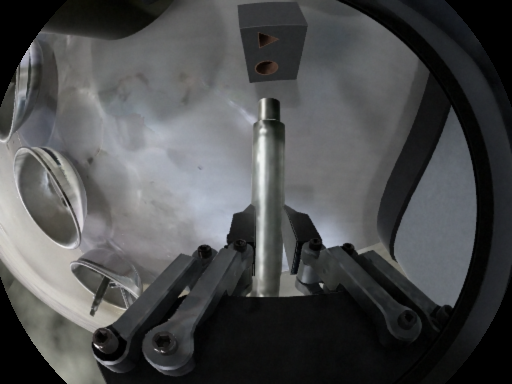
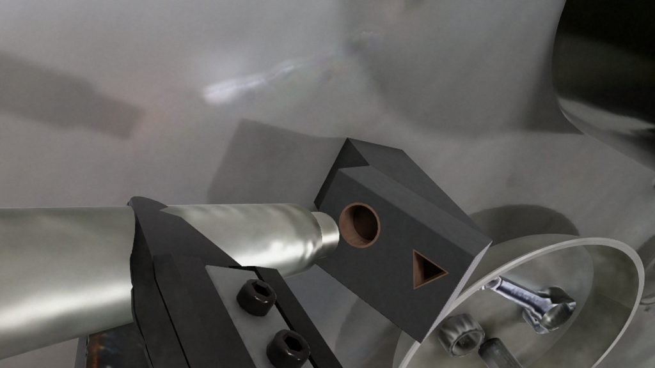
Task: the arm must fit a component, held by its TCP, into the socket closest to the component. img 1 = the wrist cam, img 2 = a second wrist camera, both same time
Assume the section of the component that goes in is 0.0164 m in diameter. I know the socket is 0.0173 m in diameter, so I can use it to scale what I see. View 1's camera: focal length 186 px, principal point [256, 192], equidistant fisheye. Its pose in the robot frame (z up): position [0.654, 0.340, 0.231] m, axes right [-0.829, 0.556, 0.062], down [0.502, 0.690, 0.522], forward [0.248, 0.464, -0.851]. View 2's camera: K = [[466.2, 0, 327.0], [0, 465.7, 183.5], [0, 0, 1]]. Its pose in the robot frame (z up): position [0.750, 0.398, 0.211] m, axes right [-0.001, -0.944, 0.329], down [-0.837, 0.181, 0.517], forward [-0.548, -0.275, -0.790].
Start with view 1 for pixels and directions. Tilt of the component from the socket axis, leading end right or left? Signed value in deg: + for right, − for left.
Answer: +7
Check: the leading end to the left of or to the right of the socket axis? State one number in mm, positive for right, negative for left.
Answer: -2.3
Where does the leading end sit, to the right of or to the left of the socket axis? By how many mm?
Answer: 2.3 mm left
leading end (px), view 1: [269, 103]
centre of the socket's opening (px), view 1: [266, 68]
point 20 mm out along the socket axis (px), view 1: [269, 86]
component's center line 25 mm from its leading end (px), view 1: [268, 133]
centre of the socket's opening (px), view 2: [359, 225]
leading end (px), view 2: [318, 235]
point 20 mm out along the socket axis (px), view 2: [336, 233]
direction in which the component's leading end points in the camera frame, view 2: [0.45, 0.03, 0.89]
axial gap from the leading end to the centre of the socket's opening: 35.4 mm
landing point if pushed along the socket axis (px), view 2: [361, 220]
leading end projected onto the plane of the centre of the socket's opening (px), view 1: [263, 68]
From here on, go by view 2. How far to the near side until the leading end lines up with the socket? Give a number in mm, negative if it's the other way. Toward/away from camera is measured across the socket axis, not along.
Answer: -1.7
